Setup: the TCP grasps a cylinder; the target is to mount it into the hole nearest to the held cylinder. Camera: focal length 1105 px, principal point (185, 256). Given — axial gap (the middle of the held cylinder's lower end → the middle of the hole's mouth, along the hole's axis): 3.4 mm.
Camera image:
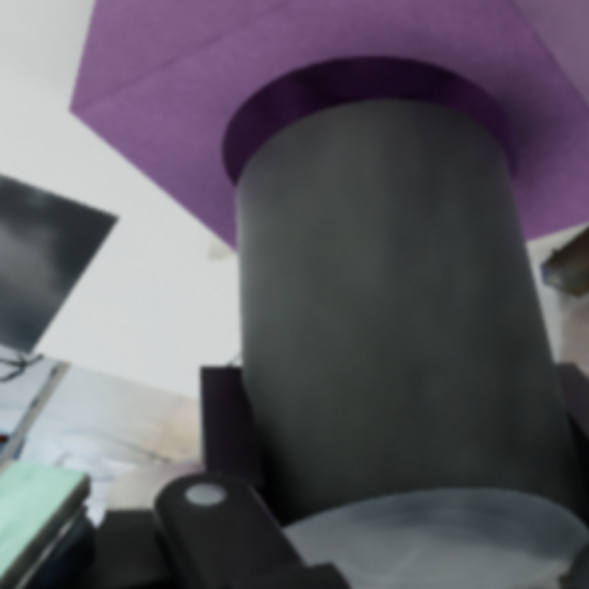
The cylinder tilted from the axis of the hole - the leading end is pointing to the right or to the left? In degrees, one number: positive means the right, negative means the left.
-7
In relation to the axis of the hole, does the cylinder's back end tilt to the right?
yes
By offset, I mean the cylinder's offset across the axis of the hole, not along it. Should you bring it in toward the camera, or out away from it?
In toward the camera
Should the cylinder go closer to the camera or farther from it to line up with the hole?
Closer
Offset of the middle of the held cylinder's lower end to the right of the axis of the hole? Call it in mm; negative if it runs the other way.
0.4
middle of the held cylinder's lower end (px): (369, 188)
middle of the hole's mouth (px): (367, 161)
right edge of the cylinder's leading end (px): (505, 177)
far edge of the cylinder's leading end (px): (367, 265)
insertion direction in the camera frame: [0.12, -0.81, 0.57]
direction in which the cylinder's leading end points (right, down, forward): [-0.01, -0.81, 0.58]
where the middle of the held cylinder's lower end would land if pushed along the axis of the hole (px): (370, 172)
